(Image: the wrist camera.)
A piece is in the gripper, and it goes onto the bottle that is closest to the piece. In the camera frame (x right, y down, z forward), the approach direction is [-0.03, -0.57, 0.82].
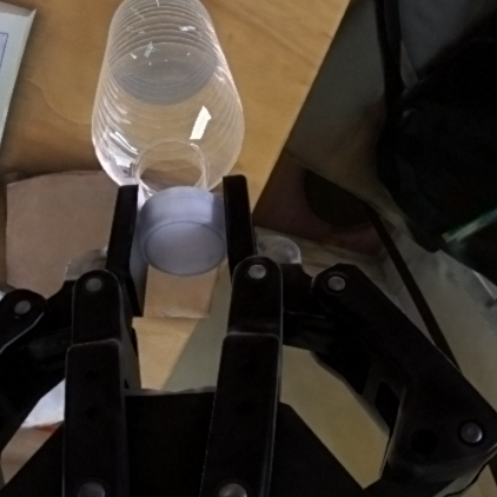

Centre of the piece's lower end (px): (184, 220)
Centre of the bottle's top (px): (171, 174)
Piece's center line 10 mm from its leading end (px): (184, 244)
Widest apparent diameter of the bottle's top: 79 px
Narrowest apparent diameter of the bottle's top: 67 px
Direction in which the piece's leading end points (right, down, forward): [0.03, -0.70, 0.71]
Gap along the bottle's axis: 29.3 mm
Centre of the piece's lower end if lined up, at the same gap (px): (174, 223)
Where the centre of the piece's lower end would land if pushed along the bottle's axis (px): (180, 171)

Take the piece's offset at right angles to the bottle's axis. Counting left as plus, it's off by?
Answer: -3.2 mm

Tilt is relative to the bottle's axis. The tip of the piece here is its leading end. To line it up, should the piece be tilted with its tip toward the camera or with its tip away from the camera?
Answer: Tilt it 9° with its tip away from the camera.

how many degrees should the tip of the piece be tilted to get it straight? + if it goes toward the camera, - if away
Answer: -9°
